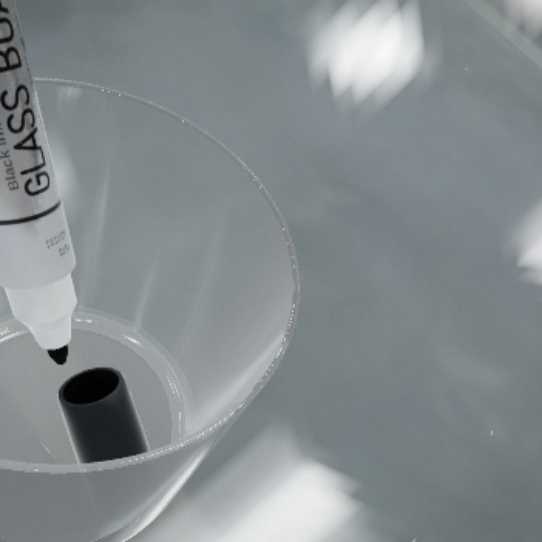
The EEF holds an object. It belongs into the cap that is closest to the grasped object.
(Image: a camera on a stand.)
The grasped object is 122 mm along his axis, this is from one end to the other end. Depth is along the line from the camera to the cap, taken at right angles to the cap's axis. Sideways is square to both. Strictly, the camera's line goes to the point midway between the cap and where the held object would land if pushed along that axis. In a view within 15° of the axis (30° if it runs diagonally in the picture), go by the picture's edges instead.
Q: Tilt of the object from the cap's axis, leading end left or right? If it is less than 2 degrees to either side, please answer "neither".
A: Left
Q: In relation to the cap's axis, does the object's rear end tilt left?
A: No
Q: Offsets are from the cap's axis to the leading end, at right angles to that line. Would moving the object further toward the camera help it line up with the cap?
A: No
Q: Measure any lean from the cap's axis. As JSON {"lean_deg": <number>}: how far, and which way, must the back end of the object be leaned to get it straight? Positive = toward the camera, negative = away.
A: {"lean_deg": -6}
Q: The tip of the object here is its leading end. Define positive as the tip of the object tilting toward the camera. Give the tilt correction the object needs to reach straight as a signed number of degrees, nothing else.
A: 6
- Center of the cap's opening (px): (91, 386)
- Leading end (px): (61, 363)
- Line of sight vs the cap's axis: 57 degrees
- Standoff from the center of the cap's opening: 11.4 mm
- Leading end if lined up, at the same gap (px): (77, 346)
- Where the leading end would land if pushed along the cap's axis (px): (76, 403)
